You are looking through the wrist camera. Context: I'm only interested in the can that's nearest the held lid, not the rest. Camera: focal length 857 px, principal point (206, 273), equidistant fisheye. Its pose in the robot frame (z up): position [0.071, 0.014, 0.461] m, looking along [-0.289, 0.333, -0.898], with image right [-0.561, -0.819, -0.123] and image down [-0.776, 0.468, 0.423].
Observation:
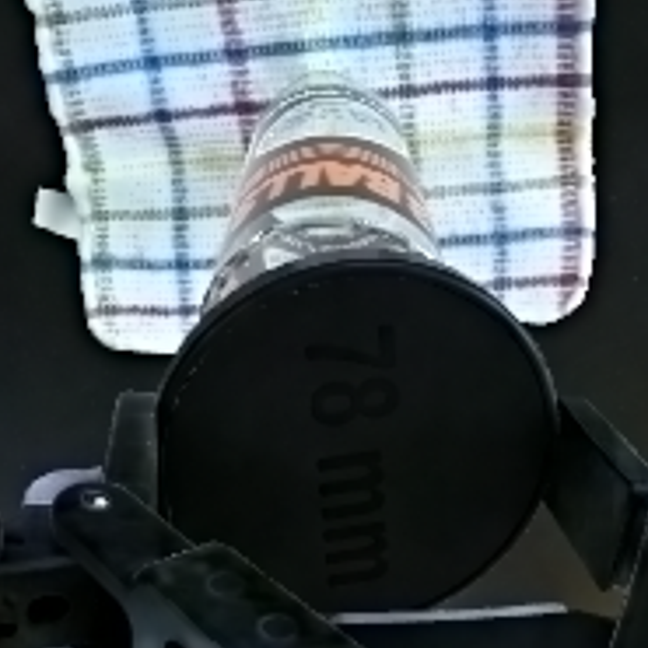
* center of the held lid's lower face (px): (353, 445)
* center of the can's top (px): (330, 344)
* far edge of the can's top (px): (333, 453)
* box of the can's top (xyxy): [196, 218, 463, 452]
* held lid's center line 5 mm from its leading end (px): (357, 457)
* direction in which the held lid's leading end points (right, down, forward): [-0.01, -0.26, 0.96]
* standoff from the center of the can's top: 72 mm
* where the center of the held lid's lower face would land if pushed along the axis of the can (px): (346, 283)
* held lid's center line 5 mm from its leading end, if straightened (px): (354, 461)

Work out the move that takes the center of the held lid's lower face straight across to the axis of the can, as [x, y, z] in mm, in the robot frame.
[-14.0, 13.1, 0.0]

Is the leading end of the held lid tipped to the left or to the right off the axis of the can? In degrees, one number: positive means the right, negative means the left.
-8

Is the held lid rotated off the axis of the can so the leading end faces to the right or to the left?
left

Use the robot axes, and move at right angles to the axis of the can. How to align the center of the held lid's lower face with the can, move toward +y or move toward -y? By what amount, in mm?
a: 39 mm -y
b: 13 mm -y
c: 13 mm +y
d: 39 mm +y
c

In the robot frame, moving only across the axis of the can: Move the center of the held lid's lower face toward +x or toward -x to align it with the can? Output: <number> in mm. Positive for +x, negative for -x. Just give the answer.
-14

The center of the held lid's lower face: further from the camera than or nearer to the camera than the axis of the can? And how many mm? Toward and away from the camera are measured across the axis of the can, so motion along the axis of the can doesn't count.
nearer, 19 mm

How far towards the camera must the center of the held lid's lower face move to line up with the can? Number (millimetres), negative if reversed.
-19

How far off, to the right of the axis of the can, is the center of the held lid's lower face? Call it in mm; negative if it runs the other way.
5

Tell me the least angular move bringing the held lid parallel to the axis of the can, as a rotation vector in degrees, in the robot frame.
[-12, -4, 0]

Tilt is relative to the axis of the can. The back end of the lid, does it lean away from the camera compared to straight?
No

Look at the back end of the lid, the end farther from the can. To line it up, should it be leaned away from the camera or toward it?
Away
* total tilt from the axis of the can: 13°
